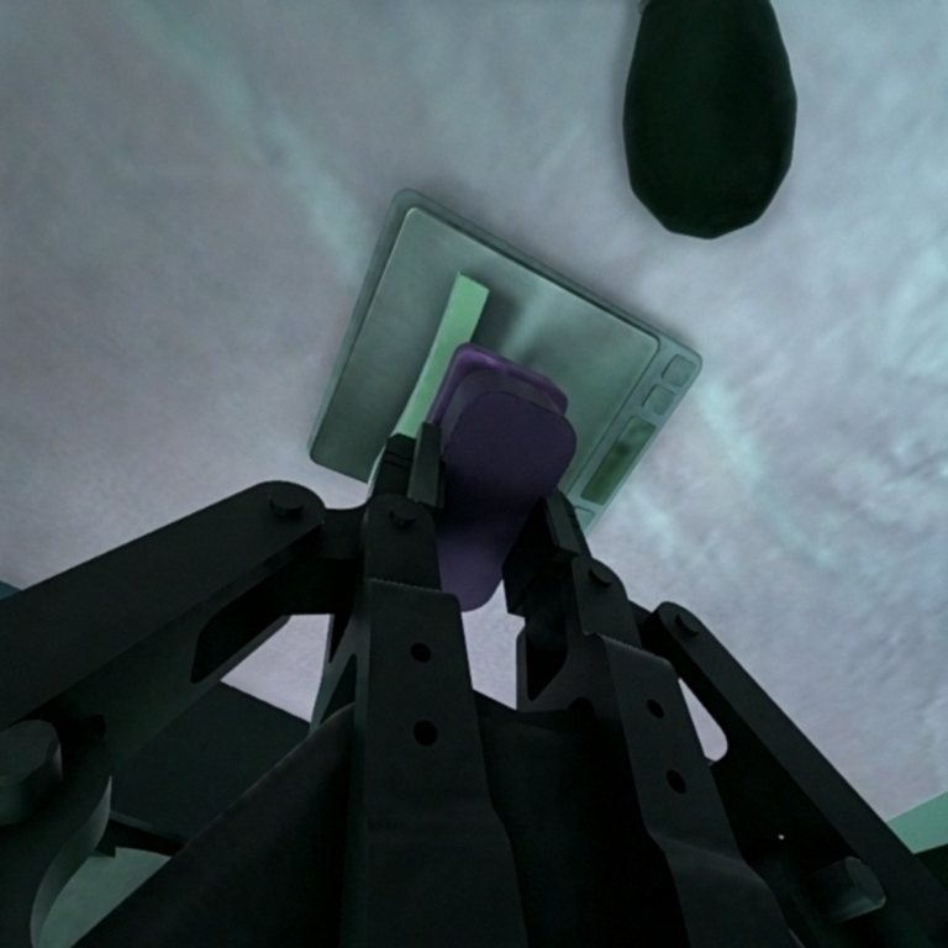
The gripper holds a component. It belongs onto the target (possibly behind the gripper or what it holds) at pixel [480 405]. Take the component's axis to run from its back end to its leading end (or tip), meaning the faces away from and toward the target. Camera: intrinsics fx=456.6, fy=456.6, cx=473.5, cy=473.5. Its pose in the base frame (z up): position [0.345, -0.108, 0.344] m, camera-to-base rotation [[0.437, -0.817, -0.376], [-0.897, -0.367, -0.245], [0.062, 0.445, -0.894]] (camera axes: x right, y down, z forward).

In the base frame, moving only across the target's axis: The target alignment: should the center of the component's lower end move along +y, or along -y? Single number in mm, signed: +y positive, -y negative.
-3.8

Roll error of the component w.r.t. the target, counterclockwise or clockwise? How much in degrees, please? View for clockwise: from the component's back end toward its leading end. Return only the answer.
Counterclockwise, 1°

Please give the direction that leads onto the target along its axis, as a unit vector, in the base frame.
[0.00, 0.00, -1.00]

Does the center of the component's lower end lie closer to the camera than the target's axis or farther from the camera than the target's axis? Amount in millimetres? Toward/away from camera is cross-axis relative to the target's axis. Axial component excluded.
Farther, 4.0 mm

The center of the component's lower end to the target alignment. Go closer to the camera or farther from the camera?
Closer

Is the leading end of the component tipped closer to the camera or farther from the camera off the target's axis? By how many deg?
Farther, 1°

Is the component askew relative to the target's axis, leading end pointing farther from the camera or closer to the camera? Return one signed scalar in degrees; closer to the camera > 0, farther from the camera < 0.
-1

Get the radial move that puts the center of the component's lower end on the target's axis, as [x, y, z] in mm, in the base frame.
[7.6, -3.8, 0.0]

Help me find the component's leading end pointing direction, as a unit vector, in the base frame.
[-0.02, 0.01, -1.00]

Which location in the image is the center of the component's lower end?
(466, 450)

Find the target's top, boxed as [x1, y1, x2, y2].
[305, 194, 668, 550]

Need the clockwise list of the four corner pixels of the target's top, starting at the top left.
(402, 194), (668, 341), (534, 550), (305, 464)

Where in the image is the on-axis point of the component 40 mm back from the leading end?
(476, 515)

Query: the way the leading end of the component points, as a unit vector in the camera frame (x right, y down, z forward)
[-0.08, -0.43, 0.90]

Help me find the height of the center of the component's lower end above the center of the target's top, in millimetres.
30.0 mm

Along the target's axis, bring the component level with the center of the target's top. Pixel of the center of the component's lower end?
(462, 418)

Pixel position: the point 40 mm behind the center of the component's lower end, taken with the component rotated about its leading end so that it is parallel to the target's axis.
(473, 517)
